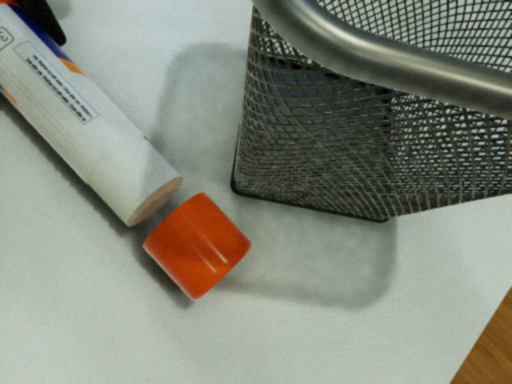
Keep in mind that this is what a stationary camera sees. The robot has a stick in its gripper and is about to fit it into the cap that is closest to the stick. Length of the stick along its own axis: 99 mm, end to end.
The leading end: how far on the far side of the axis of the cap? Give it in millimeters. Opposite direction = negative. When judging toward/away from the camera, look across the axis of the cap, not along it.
1.6
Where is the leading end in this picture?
x=155, y=201
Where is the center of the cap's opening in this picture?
x=174, y=219
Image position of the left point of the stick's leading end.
x=127, y=226
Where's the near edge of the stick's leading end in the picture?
x=149, y=195
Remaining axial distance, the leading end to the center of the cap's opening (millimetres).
9.3 mm
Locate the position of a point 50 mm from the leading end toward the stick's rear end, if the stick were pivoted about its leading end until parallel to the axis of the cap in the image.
x=61, y=100
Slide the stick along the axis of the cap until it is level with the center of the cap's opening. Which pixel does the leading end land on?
x=174, y=221
